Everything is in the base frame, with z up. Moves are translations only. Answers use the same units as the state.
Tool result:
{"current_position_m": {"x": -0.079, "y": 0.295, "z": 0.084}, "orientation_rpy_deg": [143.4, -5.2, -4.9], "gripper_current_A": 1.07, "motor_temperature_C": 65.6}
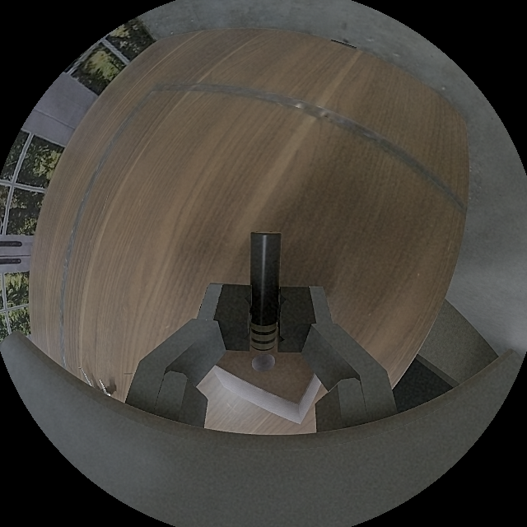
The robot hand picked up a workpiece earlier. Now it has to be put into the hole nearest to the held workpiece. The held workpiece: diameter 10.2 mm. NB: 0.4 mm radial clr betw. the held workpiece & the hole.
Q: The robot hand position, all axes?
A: {"x": -0.079, "y": 0.295, "z": 0.084}
